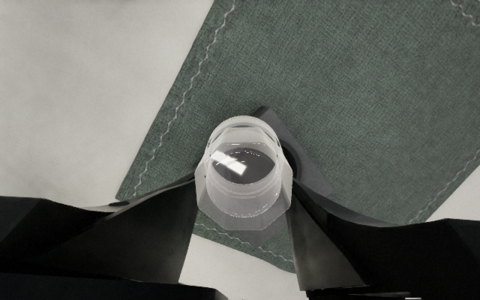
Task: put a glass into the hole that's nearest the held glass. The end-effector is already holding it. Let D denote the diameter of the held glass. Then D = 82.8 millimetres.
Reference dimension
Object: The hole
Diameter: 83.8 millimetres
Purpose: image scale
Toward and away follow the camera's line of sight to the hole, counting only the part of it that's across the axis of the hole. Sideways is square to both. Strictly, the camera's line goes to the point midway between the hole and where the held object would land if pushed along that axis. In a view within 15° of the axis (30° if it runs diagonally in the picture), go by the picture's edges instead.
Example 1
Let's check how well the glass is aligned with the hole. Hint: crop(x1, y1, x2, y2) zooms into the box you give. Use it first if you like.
crop(140, 60, 340, 260)
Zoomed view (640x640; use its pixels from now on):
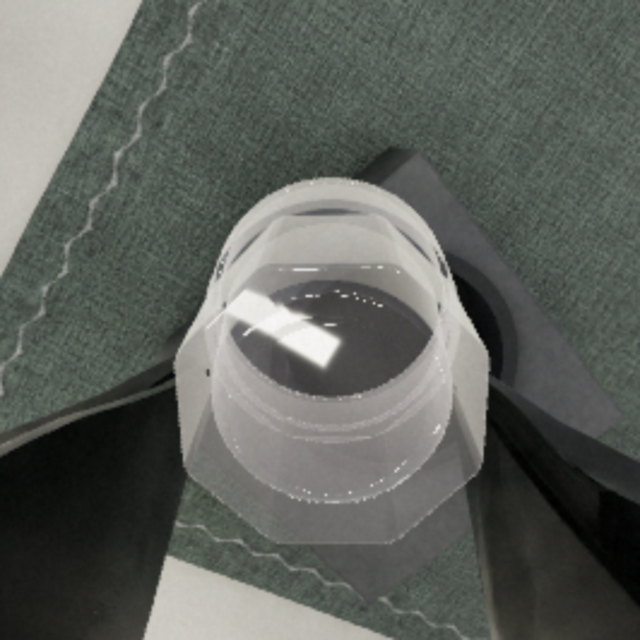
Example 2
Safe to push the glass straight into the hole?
Not yet. Swing the glass's rear end 5° to the right and 3° away from the viewer, pivoting on its leading end. Shift the glass 11 mm to the right and 38 mm away from the viewer. Then guide it straight in.
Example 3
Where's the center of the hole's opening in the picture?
(396, 367)
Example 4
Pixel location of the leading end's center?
(331, 295)
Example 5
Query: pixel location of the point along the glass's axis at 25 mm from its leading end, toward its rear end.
(331, 317)
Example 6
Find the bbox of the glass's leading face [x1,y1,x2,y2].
[215, 178, 447, 400]
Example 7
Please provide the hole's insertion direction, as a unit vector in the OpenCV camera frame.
[-0.07, -0.26, 0.96]
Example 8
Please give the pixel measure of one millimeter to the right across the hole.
2.6
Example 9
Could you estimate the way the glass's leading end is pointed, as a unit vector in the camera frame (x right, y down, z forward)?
[0.02, -0.26, 0.97]
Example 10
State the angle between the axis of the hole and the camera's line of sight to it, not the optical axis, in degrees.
26
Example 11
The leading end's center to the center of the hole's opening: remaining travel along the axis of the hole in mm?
5 mm
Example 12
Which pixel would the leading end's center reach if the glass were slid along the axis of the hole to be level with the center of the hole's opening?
(330, 291)
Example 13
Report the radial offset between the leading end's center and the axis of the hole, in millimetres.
40
